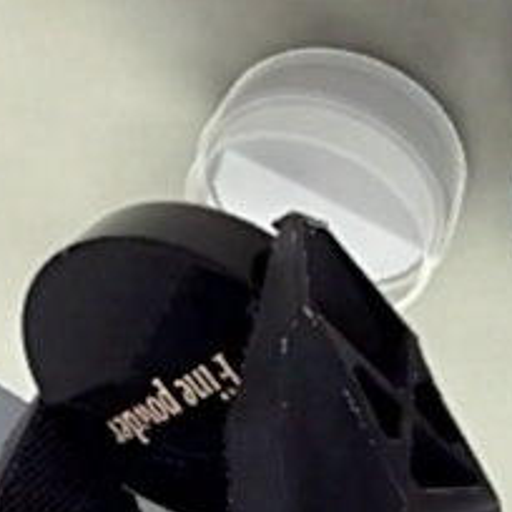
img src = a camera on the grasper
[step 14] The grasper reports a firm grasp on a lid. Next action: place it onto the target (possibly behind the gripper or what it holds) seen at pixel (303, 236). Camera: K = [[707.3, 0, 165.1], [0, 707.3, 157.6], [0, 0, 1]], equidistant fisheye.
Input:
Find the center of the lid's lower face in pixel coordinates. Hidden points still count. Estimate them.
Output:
(205, 356)
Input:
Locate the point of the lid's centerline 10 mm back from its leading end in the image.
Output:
(173, 397)
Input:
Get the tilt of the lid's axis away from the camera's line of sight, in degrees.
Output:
47°
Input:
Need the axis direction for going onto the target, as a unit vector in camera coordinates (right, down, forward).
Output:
[0.46, -0.63, 0.63]
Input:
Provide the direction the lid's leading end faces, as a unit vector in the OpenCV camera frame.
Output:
[0.48, -0.37, 0.79]
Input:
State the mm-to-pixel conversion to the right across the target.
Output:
5.5
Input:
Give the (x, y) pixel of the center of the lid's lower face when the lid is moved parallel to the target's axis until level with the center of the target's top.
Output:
(284, 208)
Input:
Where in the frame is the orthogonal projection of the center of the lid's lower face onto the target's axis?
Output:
(229, 385)
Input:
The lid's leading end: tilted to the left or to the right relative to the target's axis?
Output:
right
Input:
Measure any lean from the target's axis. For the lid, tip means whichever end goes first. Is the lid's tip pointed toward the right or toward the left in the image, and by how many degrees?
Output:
Toward the right, 6°
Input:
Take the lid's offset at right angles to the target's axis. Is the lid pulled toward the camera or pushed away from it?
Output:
pulled
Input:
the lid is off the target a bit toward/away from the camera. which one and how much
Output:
toward, 4.8 mm
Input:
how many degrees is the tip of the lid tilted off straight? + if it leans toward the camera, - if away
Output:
-17°
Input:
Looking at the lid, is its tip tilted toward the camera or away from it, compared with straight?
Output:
away
